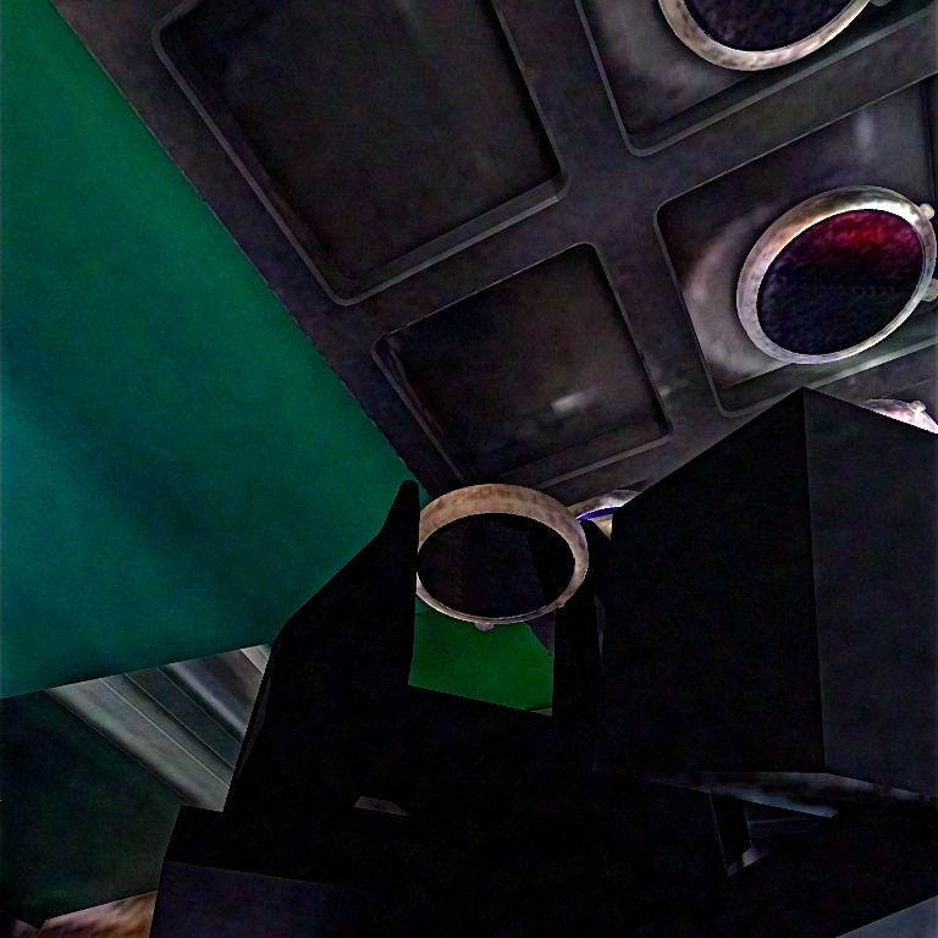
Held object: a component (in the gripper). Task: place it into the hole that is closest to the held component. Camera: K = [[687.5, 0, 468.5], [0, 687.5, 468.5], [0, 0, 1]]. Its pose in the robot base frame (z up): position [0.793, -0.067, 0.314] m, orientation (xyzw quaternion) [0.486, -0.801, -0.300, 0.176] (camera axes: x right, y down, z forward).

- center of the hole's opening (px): (528, 394)
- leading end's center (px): (494, 545)
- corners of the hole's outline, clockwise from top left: (365, 345), (592, 236), (676, 437), (481, 509)
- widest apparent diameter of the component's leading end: 178 px
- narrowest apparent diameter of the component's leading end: 122 px
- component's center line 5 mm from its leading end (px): (495, 560)
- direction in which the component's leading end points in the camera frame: [0.02, -0.65, 0.76]
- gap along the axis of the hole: 35.0 mm
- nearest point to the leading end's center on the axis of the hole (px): (537, 481)
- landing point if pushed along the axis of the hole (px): (492, 456)
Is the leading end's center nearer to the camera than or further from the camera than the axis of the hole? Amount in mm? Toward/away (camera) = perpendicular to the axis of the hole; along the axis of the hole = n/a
21.0 mm further
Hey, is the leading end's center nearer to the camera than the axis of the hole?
no
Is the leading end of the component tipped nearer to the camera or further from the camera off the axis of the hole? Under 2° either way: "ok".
ok
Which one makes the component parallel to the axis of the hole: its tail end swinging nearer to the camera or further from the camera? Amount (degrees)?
0°
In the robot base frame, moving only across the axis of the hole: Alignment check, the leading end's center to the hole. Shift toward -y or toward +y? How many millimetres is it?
18.4 mm -y
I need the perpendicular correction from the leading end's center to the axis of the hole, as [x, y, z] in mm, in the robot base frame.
[15.1, -18.4, 0.0]
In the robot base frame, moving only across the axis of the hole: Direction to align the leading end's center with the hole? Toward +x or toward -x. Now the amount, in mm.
15.1 mm +x
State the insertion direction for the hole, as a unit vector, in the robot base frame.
[0.00, 0.00, -1.00]
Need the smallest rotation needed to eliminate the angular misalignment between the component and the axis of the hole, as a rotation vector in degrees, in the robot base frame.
[1, -1, 0]
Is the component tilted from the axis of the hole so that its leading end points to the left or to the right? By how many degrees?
1° right
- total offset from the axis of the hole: 23.8 mm
